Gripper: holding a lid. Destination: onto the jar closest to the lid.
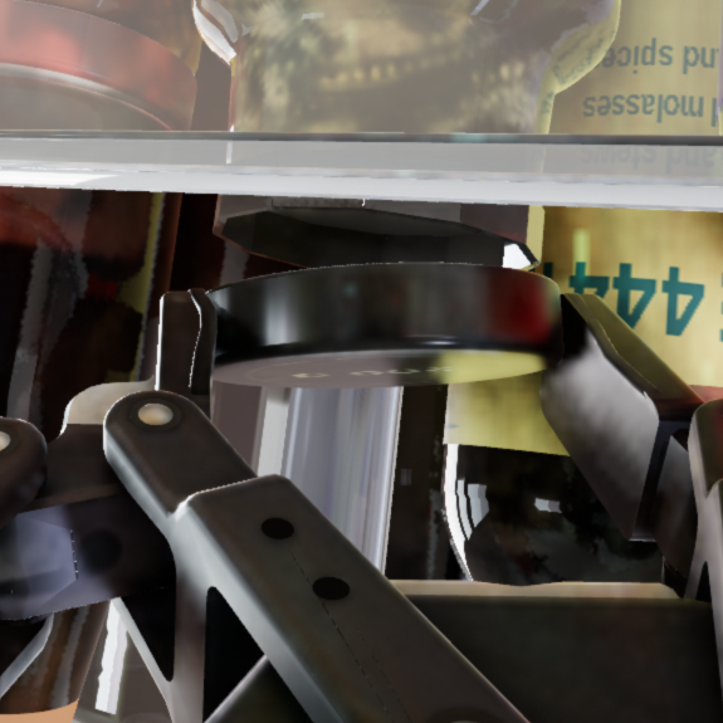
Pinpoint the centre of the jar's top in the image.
(369, 250)

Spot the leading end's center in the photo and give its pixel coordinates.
(369, 299)

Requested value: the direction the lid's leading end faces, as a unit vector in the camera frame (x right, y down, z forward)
[-0.01, -0.97, 0.24]

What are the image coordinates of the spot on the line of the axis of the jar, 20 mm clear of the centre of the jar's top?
(354, 371)

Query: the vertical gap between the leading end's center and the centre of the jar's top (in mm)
7.4 mm

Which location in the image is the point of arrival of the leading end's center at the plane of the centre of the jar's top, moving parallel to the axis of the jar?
(374, 256)

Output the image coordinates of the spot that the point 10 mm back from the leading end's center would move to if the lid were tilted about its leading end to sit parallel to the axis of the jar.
(362, 359)

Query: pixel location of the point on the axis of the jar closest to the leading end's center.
(363, 294)

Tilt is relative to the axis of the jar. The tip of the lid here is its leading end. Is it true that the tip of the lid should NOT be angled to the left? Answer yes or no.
yes

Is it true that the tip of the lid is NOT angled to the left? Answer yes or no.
no

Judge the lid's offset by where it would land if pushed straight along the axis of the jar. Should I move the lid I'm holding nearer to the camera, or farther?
I should move it nearer.

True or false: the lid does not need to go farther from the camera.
True

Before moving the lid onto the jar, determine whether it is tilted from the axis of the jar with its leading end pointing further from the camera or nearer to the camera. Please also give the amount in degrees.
Further, 1°

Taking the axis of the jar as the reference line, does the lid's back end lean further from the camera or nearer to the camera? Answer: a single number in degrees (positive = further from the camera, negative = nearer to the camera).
-1

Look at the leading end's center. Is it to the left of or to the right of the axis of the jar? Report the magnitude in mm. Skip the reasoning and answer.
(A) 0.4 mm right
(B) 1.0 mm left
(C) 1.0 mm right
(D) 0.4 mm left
C

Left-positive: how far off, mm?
-1.0 mm
